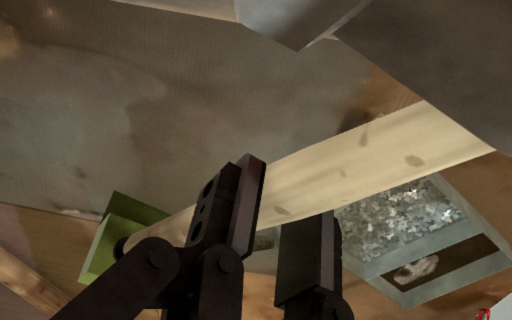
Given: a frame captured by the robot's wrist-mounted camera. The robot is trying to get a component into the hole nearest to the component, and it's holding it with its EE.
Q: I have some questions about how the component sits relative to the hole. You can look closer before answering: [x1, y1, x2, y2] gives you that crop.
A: [80, 210, 180, 310]
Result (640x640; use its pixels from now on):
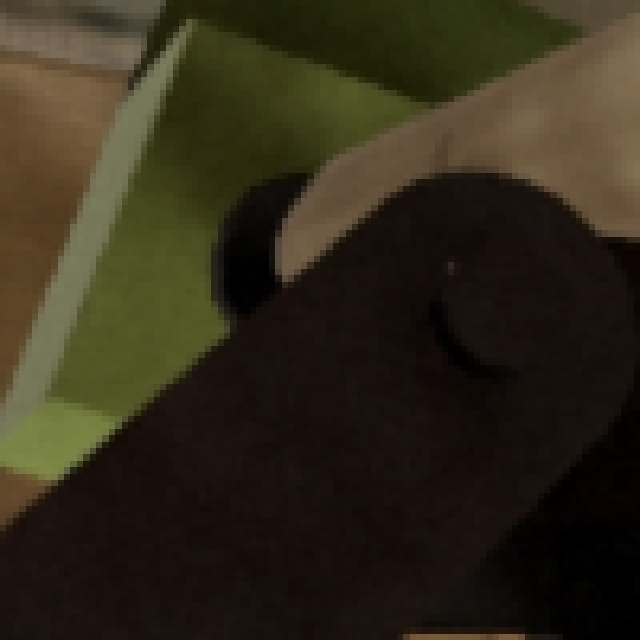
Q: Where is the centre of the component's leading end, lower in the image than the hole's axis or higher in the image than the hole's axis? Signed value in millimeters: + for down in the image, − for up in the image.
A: -1.8
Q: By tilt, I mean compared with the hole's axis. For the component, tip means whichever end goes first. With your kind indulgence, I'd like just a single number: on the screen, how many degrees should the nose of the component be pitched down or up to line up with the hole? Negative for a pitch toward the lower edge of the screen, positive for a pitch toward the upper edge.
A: -7°
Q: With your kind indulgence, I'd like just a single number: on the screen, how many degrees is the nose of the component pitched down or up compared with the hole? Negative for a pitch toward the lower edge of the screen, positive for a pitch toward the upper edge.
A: +7°
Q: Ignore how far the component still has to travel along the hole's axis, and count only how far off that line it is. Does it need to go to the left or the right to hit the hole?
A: left
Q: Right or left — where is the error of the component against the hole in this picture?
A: Right
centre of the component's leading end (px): (349, 256)
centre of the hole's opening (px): (330, 275)
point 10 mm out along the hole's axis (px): (355, 255)
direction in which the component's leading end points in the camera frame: [-0.47, 0.26, 0.84]
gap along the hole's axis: 2.0 mm
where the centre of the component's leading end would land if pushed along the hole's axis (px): (344, 260)
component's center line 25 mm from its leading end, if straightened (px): (416, 202)
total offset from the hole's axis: 2.3 mm
